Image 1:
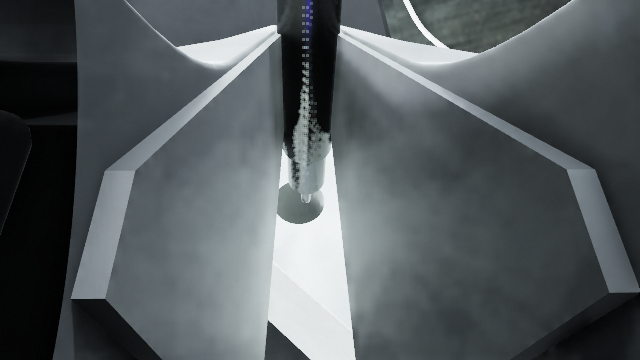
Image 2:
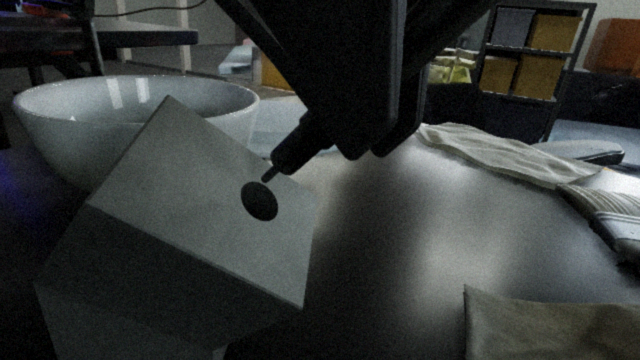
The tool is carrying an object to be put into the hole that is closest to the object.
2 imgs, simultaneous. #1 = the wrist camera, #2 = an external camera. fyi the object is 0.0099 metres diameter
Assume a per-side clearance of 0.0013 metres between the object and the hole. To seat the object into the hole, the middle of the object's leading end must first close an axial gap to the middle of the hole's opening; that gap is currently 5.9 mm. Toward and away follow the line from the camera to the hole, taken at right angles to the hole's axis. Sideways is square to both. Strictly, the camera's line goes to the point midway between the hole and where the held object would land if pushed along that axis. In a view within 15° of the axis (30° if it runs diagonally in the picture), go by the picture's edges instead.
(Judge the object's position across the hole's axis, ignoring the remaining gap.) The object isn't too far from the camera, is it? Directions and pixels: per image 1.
No, it isn't.

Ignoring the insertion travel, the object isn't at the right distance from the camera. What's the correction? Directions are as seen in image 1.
Move it farther from the camera.

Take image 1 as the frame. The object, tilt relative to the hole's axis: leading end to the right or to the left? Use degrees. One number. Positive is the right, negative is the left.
-0.9

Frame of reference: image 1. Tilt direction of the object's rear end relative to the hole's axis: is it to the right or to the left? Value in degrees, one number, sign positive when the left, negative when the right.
-0.9

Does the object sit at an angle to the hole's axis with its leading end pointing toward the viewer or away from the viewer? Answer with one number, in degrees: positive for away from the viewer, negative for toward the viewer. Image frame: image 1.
+1.6

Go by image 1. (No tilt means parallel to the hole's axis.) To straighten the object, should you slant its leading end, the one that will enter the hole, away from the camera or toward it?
toward
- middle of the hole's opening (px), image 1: (298, 201)
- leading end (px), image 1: (305, 200)
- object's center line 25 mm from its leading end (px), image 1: (307, 134)
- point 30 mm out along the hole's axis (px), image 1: (296, 121)
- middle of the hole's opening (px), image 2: (260, 201)
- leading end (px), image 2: (262, 180)
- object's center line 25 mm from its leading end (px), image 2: (323, 124)
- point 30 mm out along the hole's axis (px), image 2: (334, 141)
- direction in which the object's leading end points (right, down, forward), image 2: [-0.64, 0.52, 0.57]
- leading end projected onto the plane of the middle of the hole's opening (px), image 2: (250, 191)
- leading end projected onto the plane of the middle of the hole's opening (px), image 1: (306, 213)

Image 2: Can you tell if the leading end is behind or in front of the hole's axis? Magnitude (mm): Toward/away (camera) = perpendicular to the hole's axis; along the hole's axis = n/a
0.3 mm in front

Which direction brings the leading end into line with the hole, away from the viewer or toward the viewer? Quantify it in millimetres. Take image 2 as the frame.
0.3 mm away
